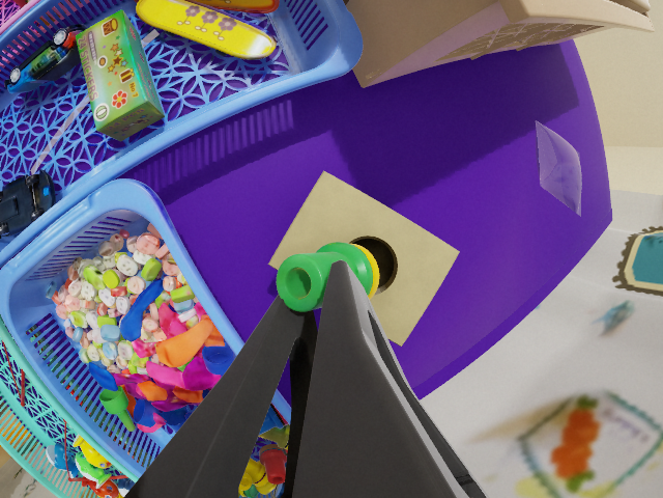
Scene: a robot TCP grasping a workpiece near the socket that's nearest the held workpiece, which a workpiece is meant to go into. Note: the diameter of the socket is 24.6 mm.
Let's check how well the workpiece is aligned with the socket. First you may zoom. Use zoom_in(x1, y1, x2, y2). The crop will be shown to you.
zoom_in(260, 210, 430, 380)
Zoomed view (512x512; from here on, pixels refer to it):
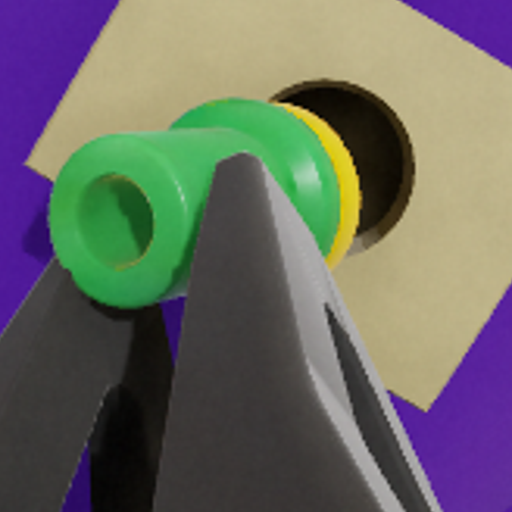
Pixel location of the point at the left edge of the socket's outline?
(234, 169)
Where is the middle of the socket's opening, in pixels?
(324, 169)
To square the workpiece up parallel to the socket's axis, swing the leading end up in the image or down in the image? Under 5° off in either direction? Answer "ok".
ok
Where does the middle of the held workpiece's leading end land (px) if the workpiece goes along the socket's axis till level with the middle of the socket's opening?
(279, 189)
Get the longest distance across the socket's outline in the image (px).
181 px
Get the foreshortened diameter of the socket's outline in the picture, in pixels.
179 px
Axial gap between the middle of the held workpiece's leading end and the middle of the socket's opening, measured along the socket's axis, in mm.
Unclear when looking along the axis: roughly 8 to 21 mm. A side view would settle it.
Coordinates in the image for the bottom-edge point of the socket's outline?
(324, 260)
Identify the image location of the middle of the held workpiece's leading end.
(270, 198)
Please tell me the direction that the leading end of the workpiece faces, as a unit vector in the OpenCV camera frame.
[0.49, 0.01, 0.87]
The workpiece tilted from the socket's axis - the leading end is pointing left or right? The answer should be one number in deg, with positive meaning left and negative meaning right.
-22
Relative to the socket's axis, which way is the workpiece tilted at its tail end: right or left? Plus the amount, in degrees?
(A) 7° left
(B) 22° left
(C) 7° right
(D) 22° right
B
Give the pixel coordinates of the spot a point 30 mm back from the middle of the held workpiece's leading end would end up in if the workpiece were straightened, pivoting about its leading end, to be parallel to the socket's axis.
(246, 223)
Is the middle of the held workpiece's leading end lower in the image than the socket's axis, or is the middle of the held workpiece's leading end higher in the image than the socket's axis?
Lower
